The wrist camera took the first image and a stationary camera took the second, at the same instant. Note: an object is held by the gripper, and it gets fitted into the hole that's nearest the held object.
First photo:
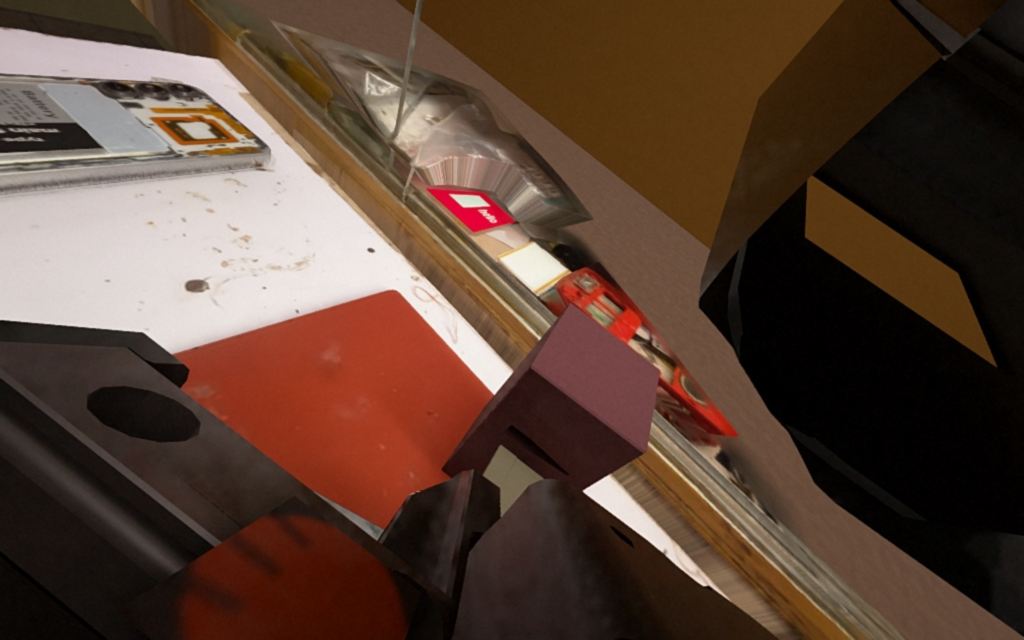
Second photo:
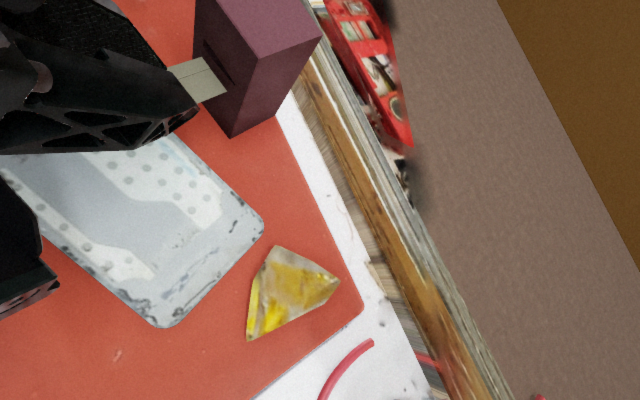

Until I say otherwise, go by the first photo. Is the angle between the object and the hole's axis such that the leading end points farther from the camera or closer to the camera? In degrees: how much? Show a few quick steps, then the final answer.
If it were straight, the object would be seen about 56° from end-on
It's seen about 55° from end-on
Its back end leans 56 - 55 = 1° closer to the camera, so its leading end points farther from the camera
=> 1 degree farther
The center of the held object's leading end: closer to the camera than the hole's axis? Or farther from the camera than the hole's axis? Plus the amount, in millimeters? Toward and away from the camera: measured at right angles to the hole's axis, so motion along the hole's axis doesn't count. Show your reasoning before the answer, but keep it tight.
The first photo: leading end at (524, 464), hole at (537, 451)
The second photo: leading end at (214, 74), hole at (219, 64)
Let g be the gap along the axis, d the offset away from the first photo's camera, and s the offset to the right in the first photo
s ≈ -2.1 mm
In the first photo it looks 5.3 mm out along the axis: 0.8 g + 0.6 d + 0.01 s = 5.3
In the second photo it looks 3.4 mm across the axis (down is positive): 0.71 d + 0.7 s = 3.4
Solving: g = 1.5 mm, d = 6.9 mm
=> 6.9 mm farther
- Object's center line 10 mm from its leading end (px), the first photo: (511, 490)
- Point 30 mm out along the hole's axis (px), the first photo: (495, 544)
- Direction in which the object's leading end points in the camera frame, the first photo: [0.40, -0.48, 0.79]
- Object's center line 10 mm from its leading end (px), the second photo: (195, 81)
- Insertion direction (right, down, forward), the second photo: [0.67, -0.56, 0.50]
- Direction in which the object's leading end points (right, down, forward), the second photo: [0.66, -0.55, 0.51]
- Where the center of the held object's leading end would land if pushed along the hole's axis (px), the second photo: (217, 73)
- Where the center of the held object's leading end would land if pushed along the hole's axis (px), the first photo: (526, 460)
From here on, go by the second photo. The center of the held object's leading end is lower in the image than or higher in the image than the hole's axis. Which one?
Lower
